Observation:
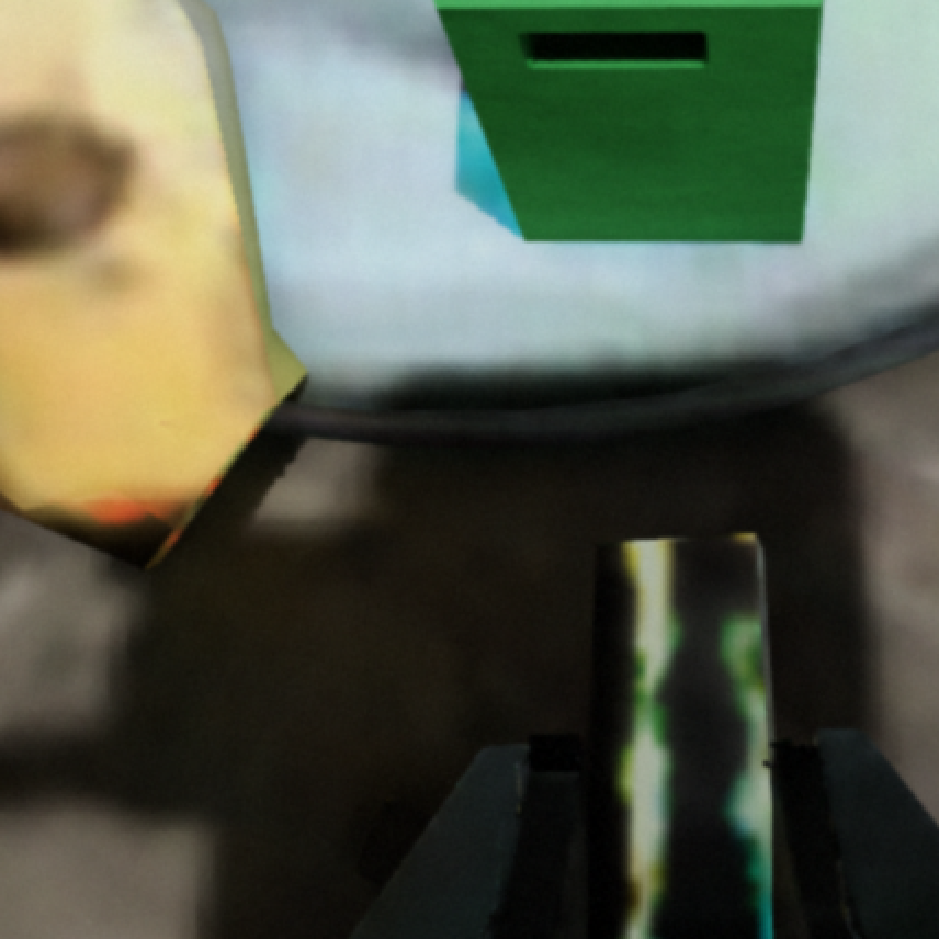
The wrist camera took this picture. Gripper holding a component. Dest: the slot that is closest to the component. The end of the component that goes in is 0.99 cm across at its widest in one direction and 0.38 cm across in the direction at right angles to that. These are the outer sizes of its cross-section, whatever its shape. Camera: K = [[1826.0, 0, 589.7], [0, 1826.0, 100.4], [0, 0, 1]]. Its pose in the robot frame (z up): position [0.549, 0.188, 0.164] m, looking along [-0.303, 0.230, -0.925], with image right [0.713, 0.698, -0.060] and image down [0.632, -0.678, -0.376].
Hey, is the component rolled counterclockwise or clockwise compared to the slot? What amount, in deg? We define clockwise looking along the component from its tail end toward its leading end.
8° counterclockwise
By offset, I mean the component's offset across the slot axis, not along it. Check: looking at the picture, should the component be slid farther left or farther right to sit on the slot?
Farther left
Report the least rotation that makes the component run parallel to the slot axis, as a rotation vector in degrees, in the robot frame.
[7, 6, -2]
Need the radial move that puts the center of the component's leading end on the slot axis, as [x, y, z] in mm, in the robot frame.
[-3.4, -3.1, 2.7]
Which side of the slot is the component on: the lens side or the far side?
the far side
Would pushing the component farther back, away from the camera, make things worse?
Yes
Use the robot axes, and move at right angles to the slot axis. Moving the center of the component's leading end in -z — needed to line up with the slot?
no
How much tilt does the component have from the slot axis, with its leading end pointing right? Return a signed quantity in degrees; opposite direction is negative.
-1
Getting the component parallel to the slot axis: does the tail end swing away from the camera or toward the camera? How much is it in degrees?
10° away
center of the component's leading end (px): [680, 546]
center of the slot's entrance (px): [614, 50]
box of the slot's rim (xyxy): [516, 31, 708, 68]
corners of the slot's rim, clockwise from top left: [516, 32], [706, 31], [708, 68], [527, 68]
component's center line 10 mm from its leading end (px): [682, 721]
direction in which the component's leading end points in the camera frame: [0.01, -0.85, 0.53]
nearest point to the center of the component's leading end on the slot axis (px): [599, 537]
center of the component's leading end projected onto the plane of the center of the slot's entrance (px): [686, 67]
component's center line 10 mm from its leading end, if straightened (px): [677, 725]
